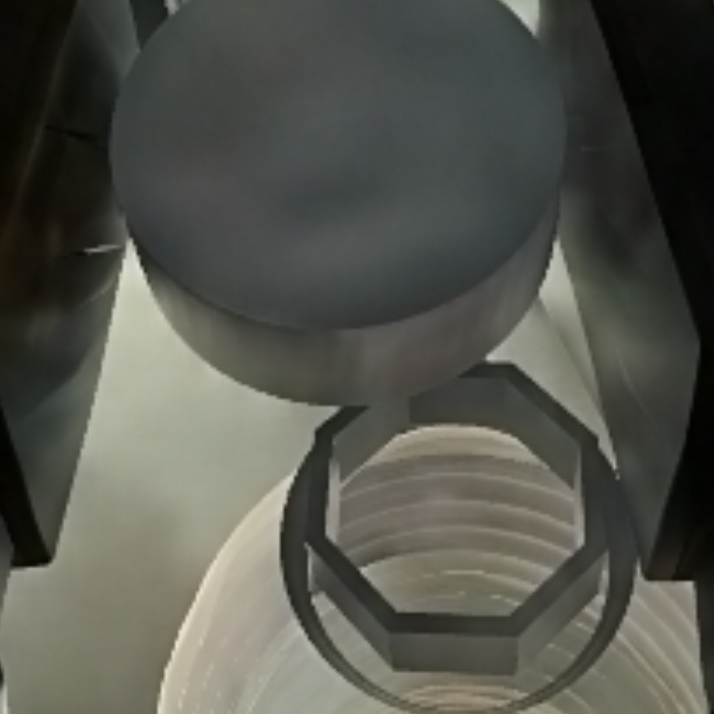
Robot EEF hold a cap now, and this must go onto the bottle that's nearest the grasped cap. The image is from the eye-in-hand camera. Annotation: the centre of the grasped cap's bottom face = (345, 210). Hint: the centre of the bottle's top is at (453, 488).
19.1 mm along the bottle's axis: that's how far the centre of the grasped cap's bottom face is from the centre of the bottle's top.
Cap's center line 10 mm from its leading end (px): (336, 128)
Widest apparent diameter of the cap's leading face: 417 px
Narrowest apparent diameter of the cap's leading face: 361 px
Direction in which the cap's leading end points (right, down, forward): [0.07, 0.55, 0.84]
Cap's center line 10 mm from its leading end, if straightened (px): (333, 112)
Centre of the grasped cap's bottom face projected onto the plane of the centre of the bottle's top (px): (364, 358)

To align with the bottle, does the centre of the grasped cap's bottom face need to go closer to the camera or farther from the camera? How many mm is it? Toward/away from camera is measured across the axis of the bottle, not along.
Closer, 11.3 mm

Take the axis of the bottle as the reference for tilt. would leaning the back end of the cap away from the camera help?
yes

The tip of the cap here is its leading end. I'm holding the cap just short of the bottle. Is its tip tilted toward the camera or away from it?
Away from the camera.
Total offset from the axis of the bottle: 12.7 mm
